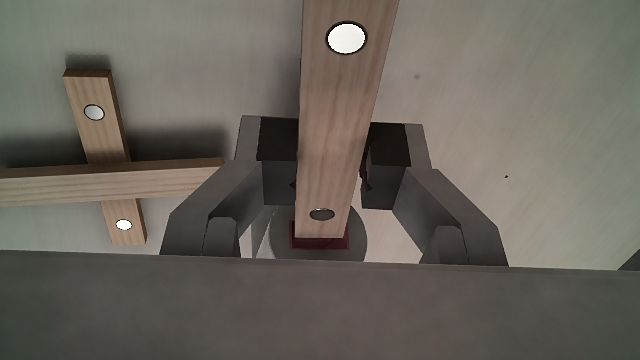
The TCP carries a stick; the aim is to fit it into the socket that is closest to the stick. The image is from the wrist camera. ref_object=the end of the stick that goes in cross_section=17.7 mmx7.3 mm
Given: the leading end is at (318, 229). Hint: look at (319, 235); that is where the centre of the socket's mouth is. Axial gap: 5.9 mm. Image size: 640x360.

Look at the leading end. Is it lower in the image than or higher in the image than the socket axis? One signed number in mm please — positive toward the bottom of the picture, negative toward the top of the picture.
0
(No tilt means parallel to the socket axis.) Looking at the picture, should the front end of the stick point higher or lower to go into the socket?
higher
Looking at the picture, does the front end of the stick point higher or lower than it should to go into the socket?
lower
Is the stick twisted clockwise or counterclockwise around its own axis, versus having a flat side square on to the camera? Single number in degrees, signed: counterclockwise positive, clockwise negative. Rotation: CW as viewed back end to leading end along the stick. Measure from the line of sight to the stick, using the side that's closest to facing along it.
+7
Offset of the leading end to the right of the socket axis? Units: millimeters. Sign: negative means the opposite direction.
-2
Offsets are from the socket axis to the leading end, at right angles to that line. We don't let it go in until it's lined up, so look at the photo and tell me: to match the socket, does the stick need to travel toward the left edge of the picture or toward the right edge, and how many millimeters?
Toward the right edge, 2 mm
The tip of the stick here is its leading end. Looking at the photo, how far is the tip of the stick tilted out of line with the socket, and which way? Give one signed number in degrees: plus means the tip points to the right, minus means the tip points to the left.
10°
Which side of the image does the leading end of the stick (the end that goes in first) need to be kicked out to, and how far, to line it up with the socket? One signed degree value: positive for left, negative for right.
10°
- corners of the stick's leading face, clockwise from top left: (294, 220), (342, 220), (343, 238), (294, 237)
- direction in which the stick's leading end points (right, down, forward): [-0.06, 0.55, 0.83]
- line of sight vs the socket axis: 24°
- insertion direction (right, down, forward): [-0.24, 0.45, 0.86]
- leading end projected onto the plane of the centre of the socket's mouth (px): (315, 234)
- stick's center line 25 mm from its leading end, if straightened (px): (337, 201)
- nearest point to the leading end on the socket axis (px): (323, 229)
